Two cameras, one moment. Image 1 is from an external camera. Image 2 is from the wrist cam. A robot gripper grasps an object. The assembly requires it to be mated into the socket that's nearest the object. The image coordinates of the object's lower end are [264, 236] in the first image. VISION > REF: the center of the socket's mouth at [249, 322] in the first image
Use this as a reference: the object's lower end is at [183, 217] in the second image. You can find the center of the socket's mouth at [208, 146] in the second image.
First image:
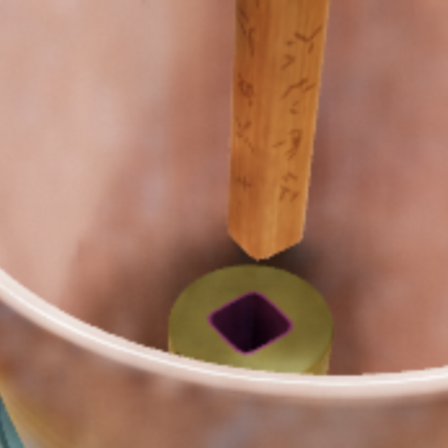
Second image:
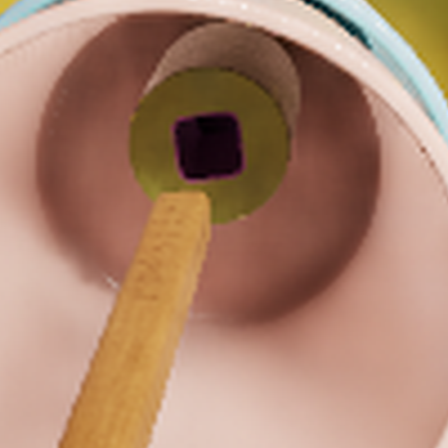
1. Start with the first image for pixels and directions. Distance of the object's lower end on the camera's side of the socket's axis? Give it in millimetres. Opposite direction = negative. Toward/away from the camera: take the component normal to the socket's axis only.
4.7
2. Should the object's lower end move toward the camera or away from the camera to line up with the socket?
away
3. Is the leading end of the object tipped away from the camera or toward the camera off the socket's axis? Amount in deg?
0°
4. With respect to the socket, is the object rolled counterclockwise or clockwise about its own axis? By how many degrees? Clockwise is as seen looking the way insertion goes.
clockwise, 5°
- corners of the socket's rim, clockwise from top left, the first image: [205, 317], [255, 289], [295, 326], [244, 356]
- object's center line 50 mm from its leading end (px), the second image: [141, 337]
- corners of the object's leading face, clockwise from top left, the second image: [154, 191], [209, 189], [211, 242], [157, 244]
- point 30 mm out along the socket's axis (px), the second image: [189, 201]
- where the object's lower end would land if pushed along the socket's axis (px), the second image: [196, 179]
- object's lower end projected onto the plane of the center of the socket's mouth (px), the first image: [255, 349]
